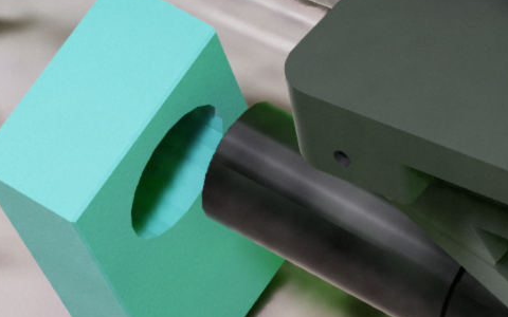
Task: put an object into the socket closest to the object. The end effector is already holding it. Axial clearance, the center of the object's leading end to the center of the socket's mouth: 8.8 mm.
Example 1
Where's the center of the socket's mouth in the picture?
(177, 172)
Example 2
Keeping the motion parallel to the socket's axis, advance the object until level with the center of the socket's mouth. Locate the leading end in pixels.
(192, 133)
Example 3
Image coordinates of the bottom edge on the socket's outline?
(140, 237)
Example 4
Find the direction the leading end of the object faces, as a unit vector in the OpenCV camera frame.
[-0.81, -0.44, 0.39]
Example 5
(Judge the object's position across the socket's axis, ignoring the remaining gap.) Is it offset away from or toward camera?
Toward
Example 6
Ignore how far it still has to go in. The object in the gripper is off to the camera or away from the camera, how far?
To the camera, 2.4 mm.
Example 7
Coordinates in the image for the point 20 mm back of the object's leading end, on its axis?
(340, 213)
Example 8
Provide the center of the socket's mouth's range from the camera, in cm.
45.4 cm
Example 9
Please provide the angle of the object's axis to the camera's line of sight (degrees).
67
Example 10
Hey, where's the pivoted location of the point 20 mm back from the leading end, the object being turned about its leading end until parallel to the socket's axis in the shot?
(338, 216)
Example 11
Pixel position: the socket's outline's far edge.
(204, 186)
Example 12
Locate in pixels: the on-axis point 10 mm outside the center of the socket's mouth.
(227, 200)
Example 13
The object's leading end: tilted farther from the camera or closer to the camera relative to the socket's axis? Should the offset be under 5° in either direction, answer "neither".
neither
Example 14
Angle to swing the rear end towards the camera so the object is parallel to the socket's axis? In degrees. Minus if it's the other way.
0
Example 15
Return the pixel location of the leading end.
(236, 158)
